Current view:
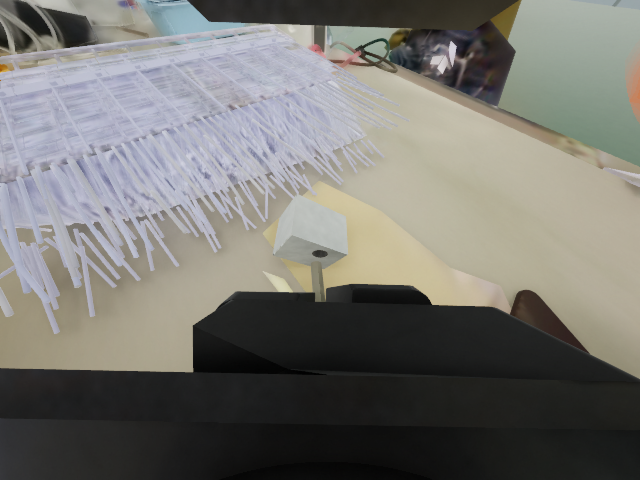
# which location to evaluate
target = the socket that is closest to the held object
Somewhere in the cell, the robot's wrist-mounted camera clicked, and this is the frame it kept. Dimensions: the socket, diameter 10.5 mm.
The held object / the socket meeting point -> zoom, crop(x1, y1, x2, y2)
crop(270, 210, 370, 310)
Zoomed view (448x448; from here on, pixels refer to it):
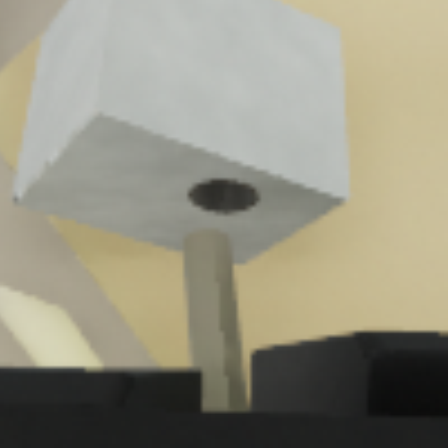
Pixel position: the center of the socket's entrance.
(223, 196)
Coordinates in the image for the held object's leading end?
(205, 239)
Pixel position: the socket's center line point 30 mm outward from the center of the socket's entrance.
(217, 368)
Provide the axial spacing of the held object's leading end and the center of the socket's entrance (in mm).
9.6
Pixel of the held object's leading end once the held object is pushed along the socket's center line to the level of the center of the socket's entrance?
(208, 188)
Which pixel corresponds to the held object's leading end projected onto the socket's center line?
(221, 247)
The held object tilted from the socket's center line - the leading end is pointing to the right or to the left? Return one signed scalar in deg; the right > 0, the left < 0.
-7
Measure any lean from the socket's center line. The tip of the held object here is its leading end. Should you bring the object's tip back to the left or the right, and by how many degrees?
The right, 7°
